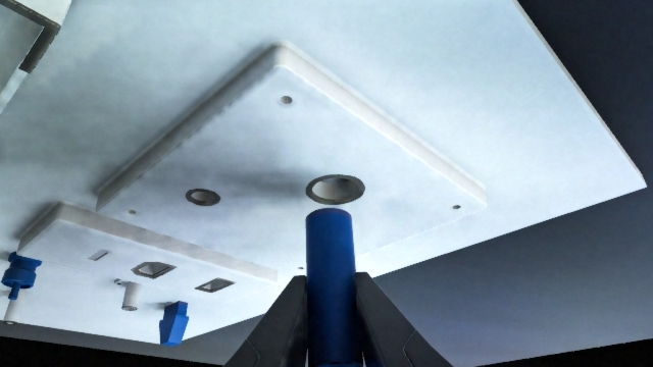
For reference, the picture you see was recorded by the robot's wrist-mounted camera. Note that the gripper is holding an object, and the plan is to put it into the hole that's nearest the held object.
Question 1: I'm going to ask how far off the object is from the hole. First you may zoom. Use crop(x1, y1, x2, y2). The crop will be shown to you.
crop(200, 87, 480, 367)
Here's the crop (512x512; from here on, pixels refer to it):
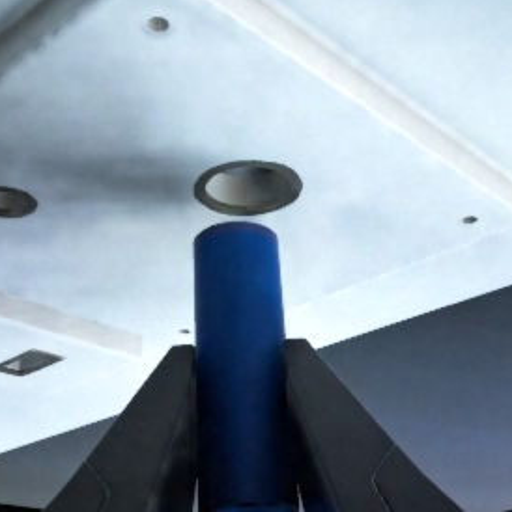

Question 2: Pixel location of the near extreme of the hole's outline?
[247, 166]

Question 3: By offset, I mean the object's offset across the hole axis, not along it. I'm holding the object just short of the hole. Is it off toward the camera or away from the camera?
It's off toward the camera.

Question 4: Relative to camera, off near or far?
Near

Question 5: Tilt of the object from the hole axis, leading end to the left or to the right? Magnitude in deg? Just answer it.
left, 1°

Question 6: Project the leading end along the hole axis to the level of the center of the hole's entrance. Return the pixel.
[233, 181]

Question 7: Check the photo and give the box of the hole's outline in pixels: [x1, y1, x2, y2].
[205, 166, 291, 209]

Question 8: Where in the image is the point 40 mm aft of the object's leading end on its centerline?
[246, 455]

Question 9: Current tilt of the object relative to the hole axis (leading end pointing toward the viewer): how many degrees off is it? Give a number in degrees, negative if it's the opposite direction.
-1

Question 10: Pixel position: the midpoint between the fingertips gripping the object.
[247, 353]

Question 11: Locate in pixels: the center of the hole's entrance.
[248, 189]

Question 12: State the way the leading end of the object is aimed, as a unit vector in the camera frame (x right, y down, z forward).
[-0.04, -0.84, 0.53]

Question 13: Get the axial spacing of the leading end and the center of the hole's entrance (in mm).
13.0 mm

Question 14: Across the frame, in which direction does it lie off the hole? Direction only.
left

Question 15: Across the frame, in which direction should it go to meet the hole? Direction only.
right

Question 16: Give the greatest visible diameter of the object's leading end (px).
85 px

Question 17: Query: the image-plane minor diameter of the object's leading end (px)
40 px

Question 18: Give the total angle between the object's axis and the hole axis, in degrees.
1°
